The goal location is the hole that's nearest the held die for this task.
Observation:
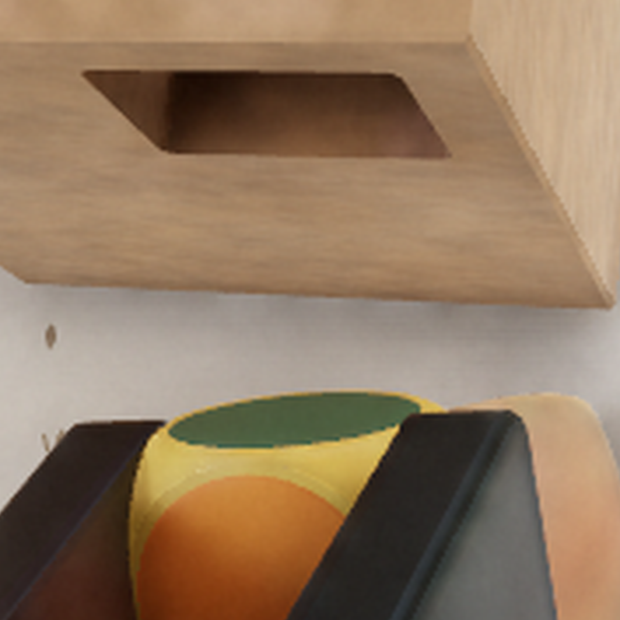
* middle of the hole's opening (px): (271, 116)
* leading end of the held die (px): (293, 418)
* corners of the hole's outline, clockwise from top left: (76, 69), (398, 72), (455, 160), (163, 153)
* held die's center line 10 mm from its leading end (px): (307, 565)
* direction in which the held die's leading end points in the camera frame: [-0.13, -0.97, -0.22]
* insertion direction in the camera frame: [0.13, -0.99, 0.09]
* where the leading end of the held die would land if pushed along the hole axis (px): (325, 136)
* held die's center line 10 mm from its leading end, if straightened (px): (276, 569)
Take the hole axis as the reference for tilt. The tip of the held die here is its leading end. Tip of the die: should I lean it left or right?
Right.
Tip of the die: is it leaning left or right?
Left.
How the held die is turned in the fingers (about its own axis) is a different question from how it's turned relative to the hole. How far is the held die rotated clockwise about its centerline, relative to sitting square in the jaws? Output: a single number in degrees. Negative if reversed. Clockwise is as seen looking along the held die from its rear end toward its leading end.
0.5
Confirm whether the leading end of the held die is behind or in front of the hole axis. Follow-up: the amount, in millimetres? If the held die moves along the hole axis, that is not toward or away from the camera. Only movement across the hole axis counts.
3.9 mm behind
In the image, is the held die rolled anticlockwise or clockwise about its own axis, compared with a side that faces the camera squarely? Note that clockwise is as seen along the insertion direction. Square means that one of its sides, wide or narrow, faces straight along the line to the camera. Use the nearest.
anticlockwise
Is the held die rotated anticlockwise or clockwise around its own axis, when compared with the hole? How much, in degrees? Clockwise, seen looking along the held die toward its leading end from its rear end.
5.3° anticlockwise
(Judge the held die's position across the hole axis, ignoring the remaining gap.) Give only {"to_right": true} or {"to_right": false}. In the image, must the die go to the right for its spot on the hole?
{"to_right": false}
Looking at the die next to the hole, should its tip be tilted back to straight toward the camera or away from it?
Its tip should be tilted back away from the camera.
